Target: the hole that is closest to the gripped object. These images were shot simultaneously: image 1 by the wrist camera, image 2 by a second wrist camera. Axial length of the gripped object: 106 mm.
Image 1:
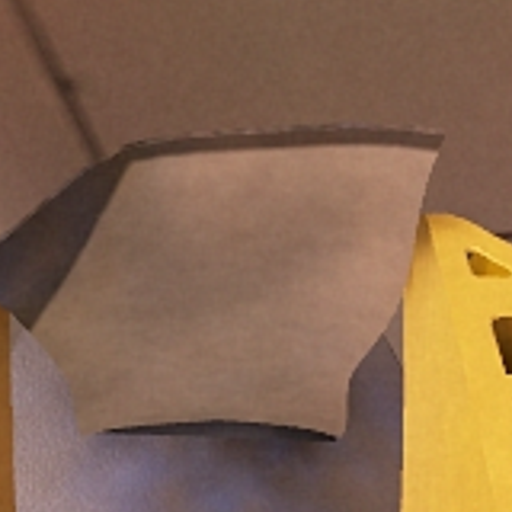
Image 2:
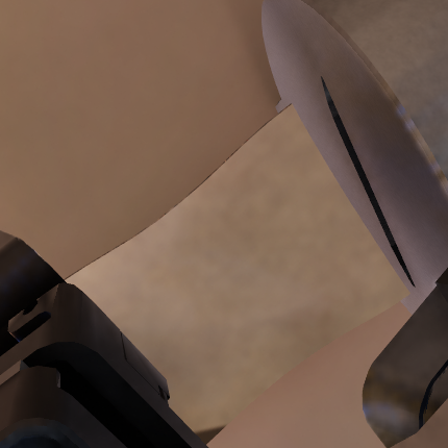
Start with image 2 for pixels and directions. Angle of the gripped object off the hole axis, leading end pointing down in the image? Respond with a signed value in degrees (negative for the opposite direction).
-5
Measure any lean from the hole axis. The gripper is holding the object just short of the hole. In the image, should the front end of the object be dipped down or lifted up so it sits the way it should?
down
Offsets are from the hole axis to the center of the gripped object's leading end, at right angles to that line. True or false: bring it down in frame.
False
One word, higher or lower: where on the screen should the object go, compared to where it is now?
higher
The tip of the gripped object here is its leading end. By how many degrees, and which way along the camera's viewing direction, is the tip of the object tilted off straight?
2° toward the camera
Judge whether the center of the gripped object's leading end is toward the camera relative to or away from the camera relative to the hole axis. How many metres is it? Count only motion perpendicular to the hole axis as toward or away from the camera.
toward, 0.002 m
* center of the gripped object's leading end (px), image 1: (211, 427)
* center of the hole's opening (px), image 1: (210, 424)
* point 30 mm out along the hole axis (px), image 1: (225, 377)
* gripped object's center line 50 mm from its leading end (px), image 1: (213, 339)
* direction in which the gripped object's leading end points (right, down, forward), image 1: [0.00, 0.35, 0.94]
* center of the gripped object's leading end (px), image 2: (354, 201)
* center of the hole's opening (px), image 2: (367, 187)
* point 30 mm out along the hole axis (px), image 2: (256, 255)
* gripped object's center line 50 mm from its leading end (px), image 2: (179, 329)
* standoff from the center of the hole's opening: 0.005 m
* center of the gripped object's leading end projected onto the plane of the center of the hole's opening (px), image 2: (372, 191)
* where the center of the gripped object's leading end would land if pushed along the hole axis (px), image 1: (209, 433)
